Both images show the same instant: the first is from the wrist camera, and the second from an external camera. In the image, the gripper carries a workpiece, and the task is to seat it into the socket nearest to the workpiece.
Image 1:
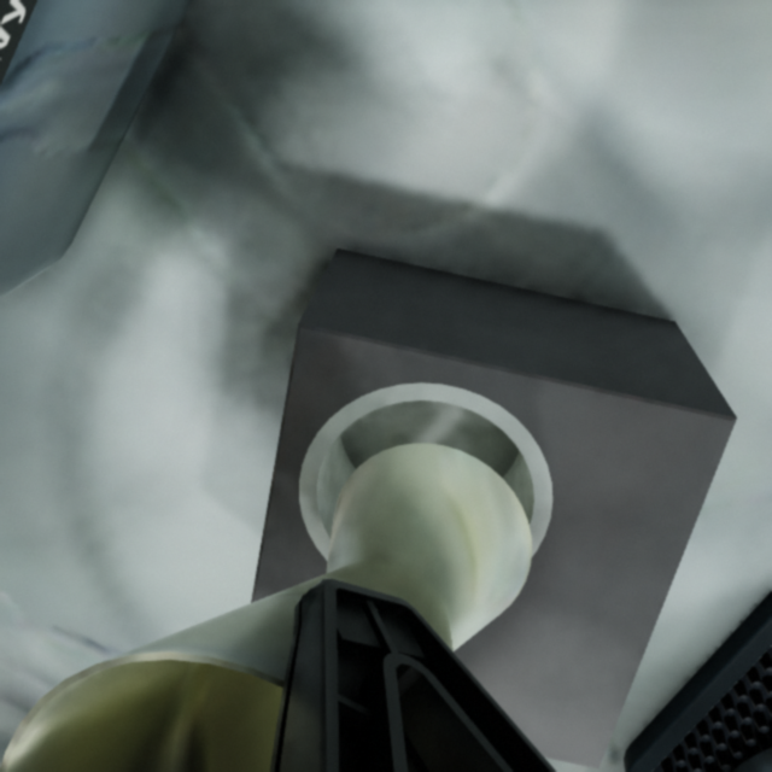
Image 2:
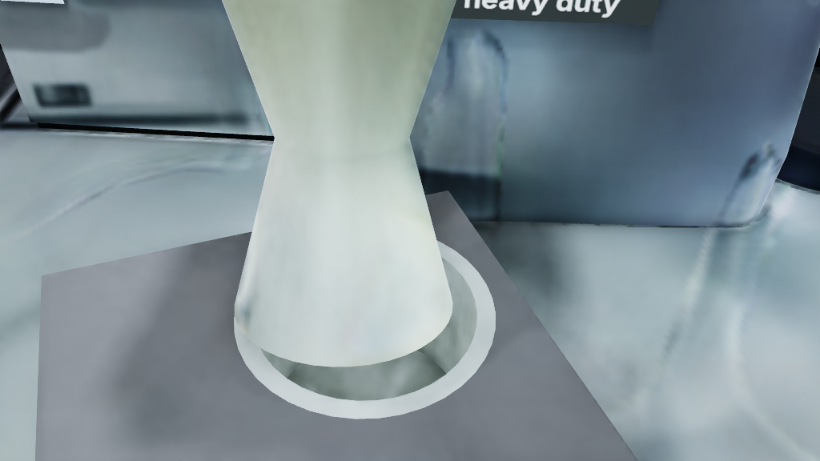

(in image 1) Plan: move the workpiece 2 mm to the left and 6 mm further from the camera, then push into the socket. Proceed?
Not yet. That move goes the wrong way. Tilt the workpiece's tail end 12° to the right and 7° further from the camera, pivoting on its leading end. Shift the workpiece 2 mm to the left and 6 mm nearer to the camera. Then guide it straight in.
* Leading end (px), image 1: (429, 540)
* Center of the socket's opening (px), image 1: (424, 499)
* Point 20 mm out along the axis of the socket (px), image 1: (420, 550)
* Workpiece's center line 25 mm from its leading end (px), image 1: (398, 594)
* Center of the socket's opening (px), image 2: (366, 308)
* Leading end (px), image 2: (345, 299)
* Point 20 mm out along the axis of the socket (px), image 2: (365, 237)
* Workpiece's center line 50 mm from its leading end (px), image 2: (341, 51)
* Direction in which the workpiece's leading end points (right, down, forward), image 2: [-0.03, 0.89, 0.45]
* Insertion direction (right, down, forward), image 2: [-0.03, 0.76, 0.64]
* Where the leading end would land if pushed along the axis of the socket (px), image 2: (346, 322)
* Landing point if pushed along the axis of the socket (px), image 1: (430, 522)

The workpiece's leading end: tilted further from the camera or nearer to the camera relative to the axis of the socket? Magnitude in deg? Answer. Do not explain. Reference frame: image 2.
Nearer, 14°

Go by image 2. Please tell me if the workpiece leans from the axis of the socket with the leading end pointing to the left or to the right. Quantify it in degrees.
Left, 1°

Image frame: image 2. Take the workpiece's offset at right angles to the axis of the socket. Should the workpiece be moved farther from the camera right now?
Yes

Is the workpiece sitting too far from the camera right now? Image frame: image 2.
No
